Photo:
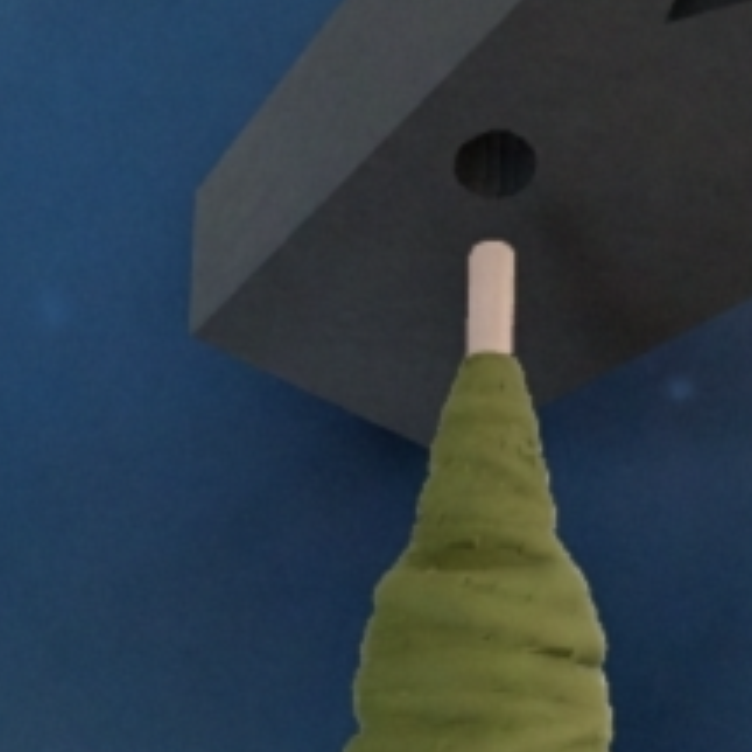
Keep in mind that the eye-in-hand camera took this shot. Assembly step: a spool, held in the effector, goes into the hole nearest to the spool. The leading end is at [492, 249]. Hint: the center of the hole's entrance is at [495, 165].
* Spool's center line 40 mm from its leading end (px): [479, 673]
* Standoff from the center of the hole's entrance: 10.6 mm
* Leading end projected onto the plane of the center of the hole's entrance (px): [496, 140]
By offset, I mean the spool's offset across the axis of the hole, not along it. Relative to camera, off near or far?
Near
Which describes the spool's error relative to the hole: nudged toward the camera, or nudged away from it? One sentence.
It's nudged toward the camera.
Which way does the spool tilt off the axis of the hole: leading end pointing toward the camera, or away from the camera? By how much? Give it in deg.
Toward, 12 degrees
